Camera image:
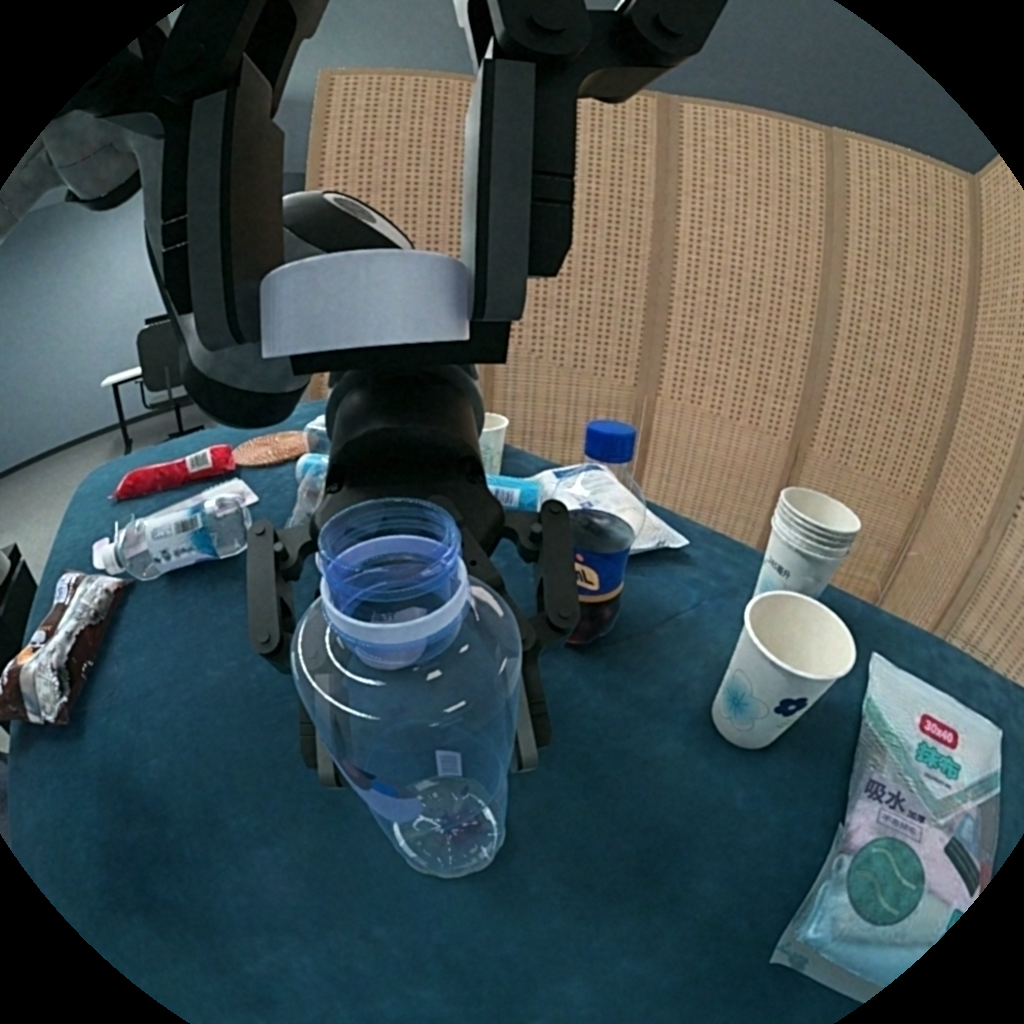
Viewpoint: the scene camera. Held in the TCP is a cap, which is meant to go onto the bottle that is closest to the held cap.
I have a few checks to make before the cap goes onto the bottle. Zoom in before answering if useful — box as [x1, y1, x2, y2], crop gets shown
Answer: [130, 160, 600, 630]
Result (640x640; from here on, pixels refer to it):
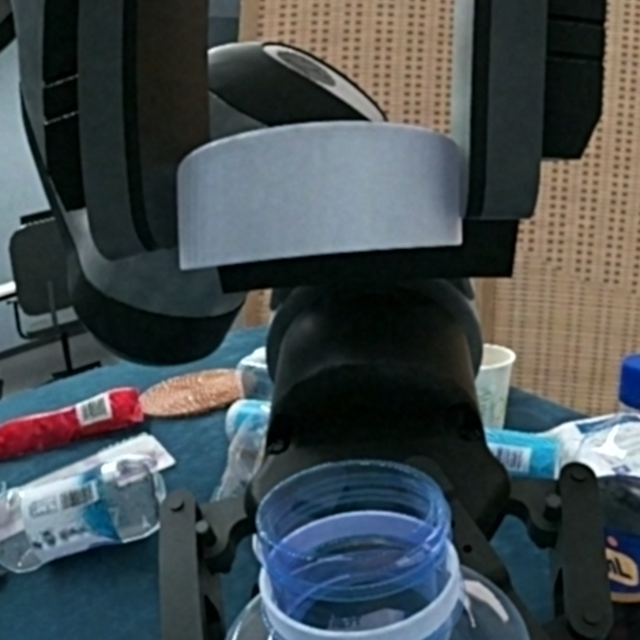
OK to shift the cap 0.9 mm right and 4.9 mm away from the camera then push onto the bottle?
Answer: Not yet. Tilt the cap's top 5.1° towards the camera, pivoting on its bottom. Then make that move, and slide it straight on.
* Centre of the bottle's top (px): (349, 503)
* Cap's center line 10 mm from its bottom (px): (318, 164)
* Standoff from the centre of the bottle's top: 35.7 mm
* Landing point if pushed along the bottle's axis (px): (345, 522)
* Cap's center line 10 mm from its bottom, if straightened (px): (319, 164)
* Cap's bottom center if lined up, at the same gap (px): (328, 247)
